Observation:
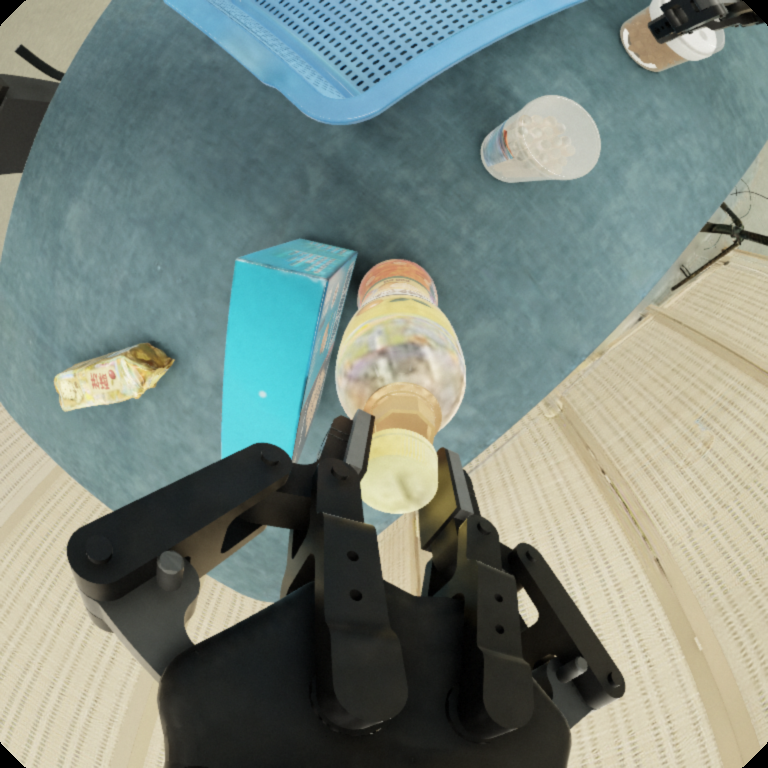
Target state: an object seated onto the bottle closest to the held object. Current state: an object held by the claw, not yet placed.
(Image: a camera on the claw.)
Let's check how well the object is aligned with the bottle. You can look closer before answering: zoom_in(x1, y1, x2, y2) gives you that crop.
zoom_in(310, 360, 460, 510)
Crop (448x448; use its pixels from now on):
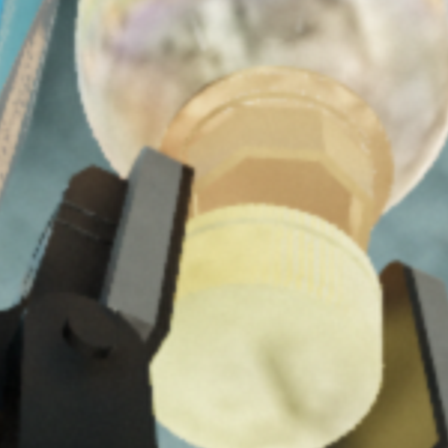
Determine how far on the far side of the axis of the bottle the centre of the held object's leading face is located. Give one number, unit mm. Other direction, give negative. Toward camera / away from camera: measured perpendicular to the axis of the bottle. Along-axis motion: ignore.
9.1
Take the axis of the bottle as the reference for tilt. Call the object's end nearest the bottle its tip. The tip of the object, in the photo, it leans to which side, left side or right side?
right
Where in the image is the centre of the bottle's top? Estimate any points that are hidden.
(276, 229)
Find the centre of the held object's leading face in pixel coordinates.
(260, 302)
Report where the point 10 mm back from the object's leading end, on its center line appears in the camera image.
(255, 355)
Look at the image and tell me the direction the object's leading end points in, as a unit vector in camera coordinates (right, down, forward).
[0.09, -0.46, 0.88]
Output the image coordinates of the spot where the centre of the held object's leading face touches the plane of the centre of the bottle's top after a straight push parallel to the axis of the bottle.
(260, 286)
